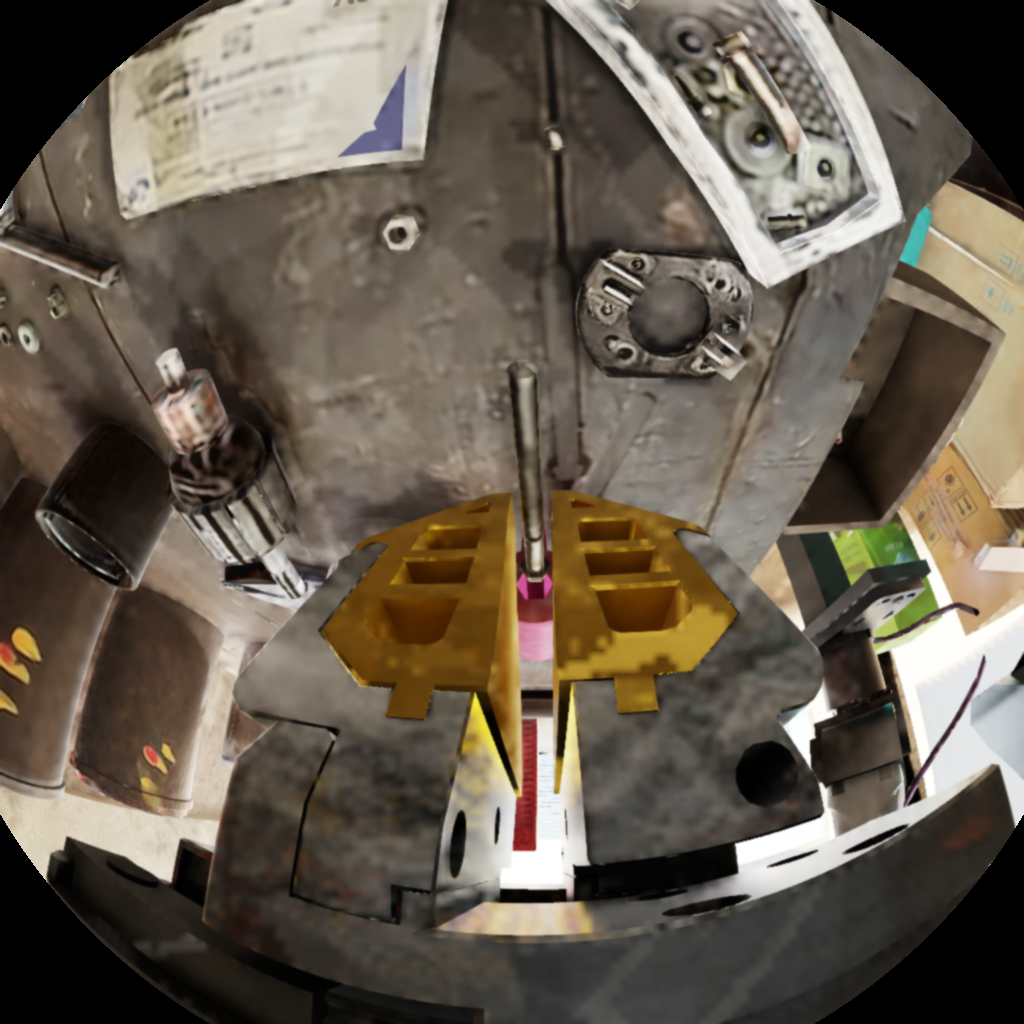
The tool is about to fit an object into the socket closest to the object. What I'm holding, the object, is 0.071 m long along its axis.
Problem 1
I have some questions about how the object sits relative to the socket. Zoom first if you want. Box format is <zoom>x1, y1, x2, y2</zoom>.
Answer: <zoom>470, 470, 620, 620</zoom>
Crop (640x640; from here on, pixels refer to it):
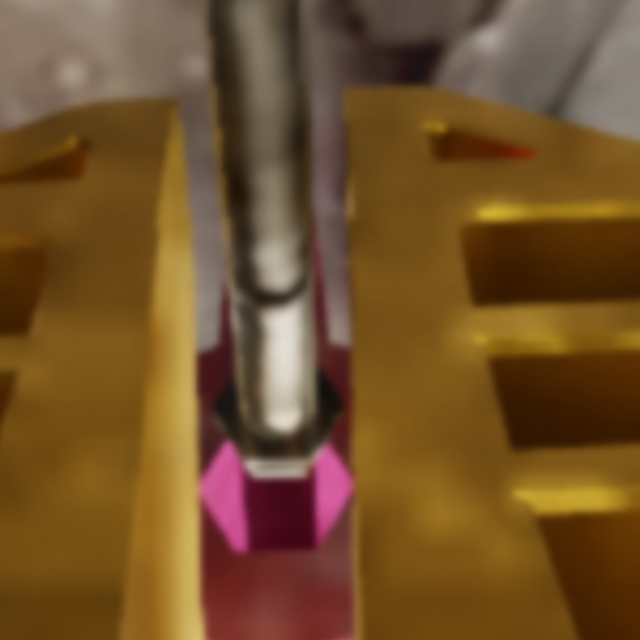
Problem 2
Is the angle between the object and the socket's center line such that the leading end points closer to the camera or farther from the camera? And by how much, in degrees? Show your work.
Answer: Leading end at (279, 436)
30 mm back along its center line: (265, 191)
If it were straight, that would be at (263, 151)
The difference has a component of 38.2 px closer to the camera
At about 14.58 px/mm, that's 38.2 / 14.58 = 2.6 mm
Its tail end leans asin(2.6 / 30) = 5° that way, so its leading end points farther from the camera
So: farther, 5 degrees
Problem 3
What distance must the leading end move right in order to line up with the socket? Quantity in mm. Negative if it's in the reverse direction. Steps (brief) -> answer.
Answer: Leading end at (279, 436), socket at (275, 486)
Gap along the axis ≈ 6.6 mm
Pushed straight in, it lands at (282, 483)
Its miss has a component of 6.8 px right
Scale that way ≈ 14.17 px/mm
Offset = 6.8 / 14.17 = 0.5 mm
So: -0.5
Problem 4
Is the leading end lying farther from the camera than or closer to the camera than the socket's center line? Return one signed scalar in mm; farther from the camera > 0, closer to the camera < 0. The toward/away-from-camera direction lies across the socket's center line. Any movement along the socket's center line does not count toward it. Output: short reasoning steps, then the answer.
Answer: Leading end at (279, 436), socket at (275, 486)
Gap along the axis ≈ 6.6 mm
Pushed straight in, it lands at (282, 483)
Its miss has a component of 2.9 px farther from the camera
Scale that way ≈ 12.34 px/mm
Offset = 2.9 / 12.34 = 0.2 mm
So: +0.2
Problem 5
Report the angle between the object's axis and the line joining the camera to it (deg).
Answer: 25 degrees
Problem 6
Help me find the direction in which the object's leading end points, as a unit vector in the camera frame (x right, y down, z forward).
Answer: [0.08, 0.56, 0.83]
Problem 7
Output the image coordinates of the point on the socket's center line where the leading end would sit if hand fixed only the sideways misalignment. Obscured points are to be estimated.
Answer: (273, 439)
